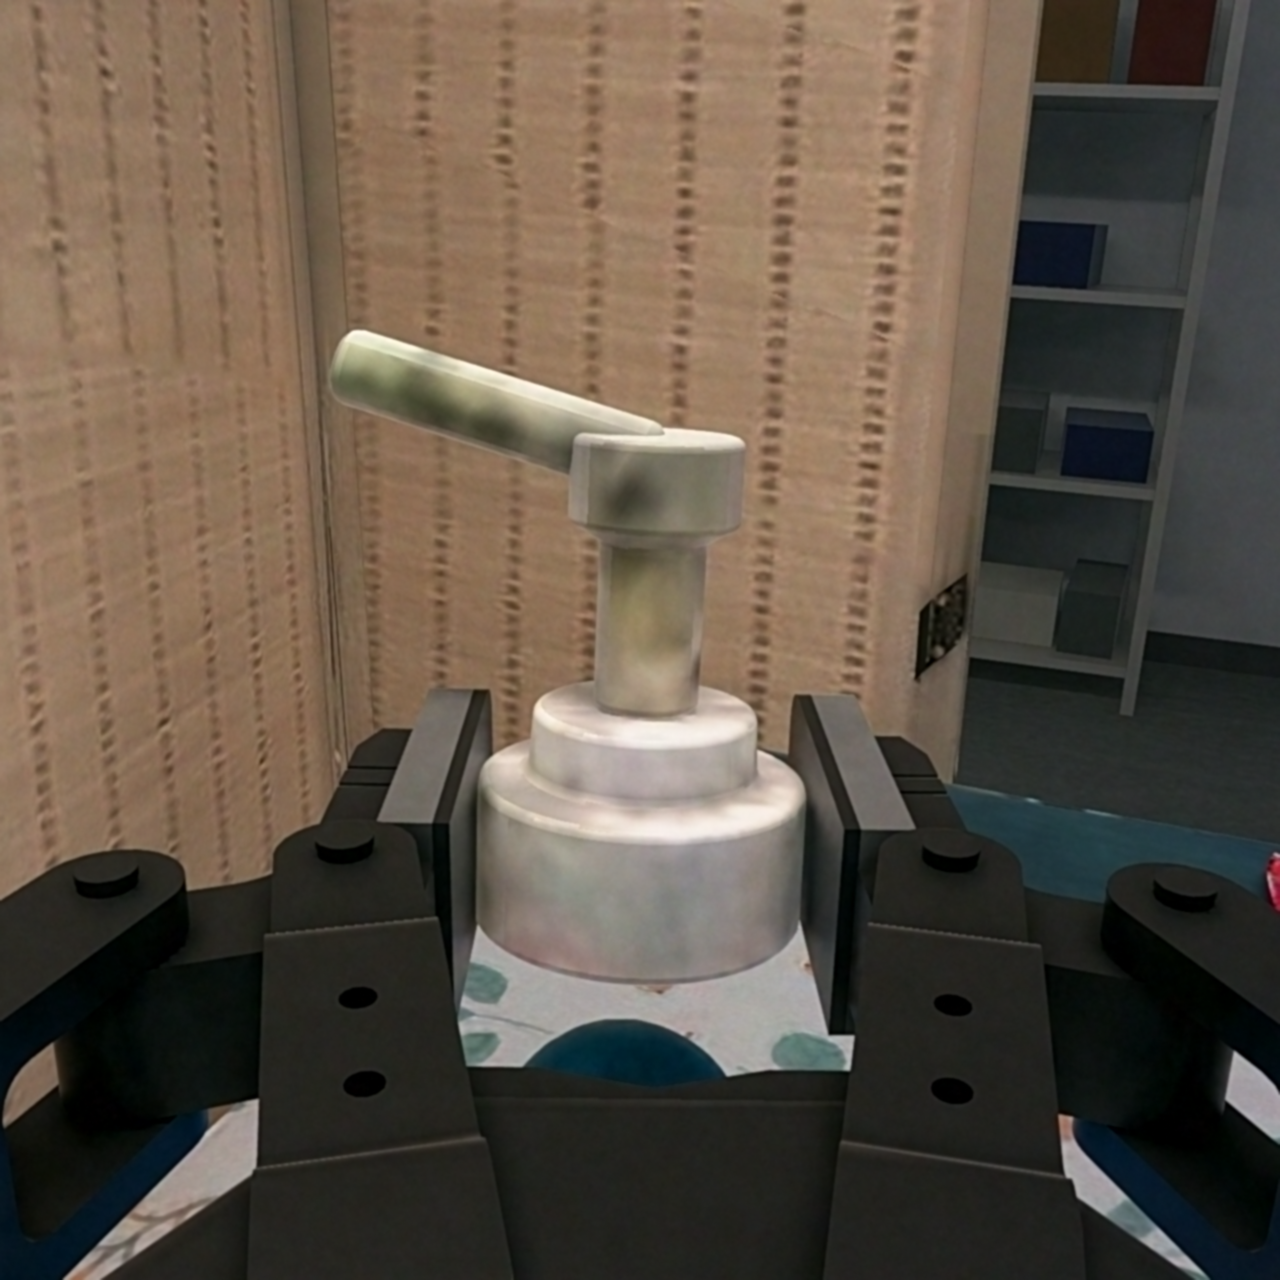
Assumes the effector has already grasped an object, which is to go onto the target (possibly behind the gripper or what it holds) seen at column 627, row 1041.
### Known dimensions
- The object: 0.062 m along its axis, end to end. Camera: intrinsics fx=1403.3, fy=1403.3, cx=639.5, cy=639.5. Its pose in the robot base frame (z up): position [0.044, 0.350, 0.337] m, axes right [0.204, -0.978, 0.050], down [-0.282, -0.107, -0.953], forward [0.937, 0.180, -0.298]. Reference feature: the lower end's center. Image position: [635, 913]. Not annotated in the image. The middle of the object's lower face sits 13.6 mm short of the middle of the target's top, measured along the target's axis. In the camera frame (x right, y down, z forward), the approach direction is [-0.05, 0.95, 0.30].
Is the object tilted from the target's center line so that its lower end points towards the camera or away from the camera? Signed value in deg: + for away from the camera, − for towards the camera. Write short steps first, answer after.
If it were straight, the object would be seen about 62° from end-on
It's seen about 66° from end-on
Its top leans 66 - 62 = 4° away from the camera, so its lower end points towards the camera
So: -4
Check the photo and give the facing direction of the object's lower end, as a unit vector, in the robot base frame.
[-0.07, -0.02, -1.00]
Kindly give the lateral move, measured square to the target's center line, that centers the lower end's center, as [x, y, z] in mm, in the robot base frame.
[-4.3, -0.6, 0.0]
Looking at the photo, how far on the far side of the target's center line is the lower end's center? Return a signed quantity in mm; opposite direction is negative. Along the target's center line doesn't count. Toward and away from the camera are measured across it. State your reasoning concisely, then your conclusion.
Lower end at [635, 913], target at [627, 1041]
Gap along the axis ≈ 13.6 mm
Pushed straight on, it lands at [629, 1020]
Its miss has a component of 21.8 px away from the camera
Scale that way ≈ 4.99 px/mm
Offset = 21.8 / 4.99 = 4.4 mm
So: 4.4
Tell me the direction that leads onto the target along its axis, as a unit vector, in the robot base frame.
[0.00, 0.00, -1.00]
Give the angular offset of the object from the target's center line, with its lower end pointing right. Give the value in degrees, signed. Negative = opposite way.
0
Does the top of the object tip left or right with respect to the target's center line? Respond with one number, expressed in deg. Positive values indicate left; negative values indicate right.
0
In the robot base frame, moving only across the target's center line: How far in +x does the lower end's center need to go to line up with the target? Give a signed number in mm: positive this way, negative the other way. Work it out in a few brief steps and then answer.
Move right ≈ -0.2 mm, along [0.18, -0.98, 0.00]
Move away from the camera ≈ -4.4 mm, along [0.98, 0.18, 0.00]
x: -0.2 × 0.18 + -4.4 × 0.98 = -4.3 mm
So: -4.3
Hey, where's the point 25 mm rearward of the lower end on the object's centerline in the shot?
[646, 697]
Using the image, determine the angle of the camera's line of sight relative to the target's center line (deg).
57
